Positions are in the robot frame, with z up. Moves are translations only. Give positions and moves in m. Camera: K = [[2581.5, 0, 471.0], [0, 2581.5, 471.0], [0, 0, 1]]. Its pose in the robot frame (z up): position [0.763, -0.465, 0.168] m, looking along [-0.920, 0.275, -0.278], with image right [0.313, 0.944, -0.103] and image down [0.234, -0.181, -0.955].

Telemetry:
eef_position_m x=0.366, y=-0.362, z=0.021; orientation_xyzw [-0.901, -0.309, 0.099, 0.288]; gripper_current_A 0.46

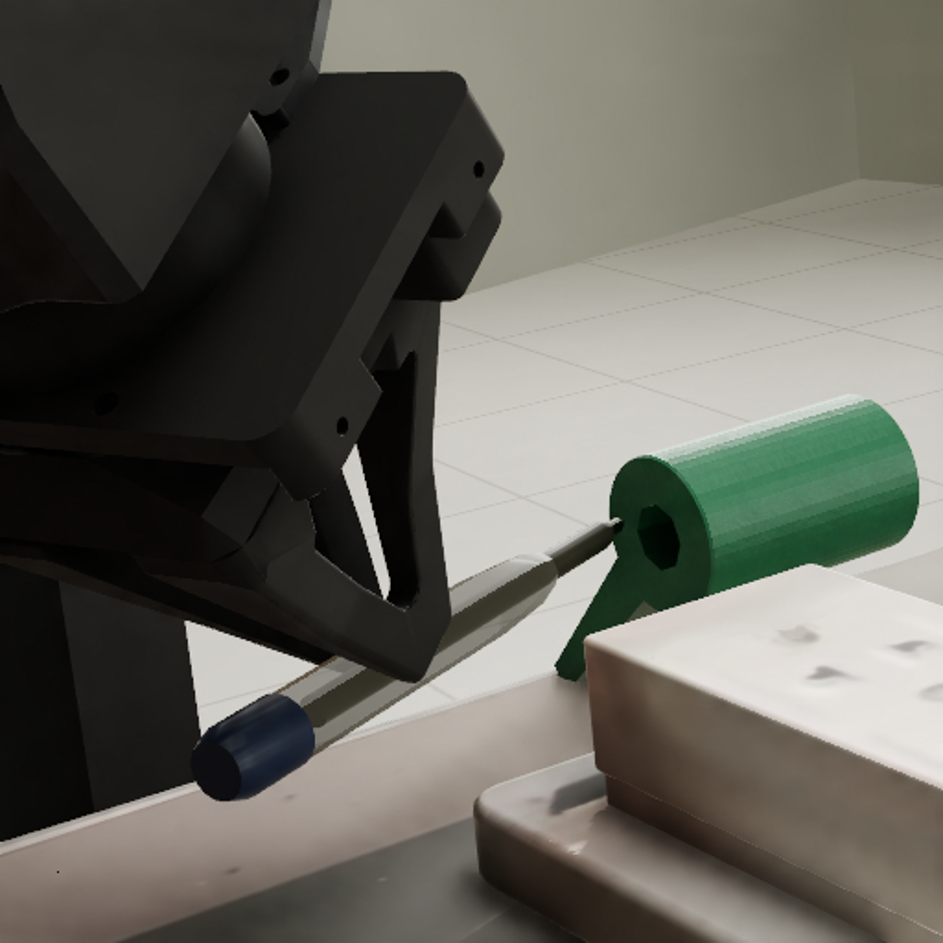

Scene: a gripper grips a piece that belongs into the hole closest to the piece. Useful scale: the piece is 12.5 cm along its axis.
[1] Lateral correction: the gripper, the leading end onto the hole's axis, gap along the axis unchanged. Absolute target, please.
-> x=0.375, y=-0.359, z=0.019
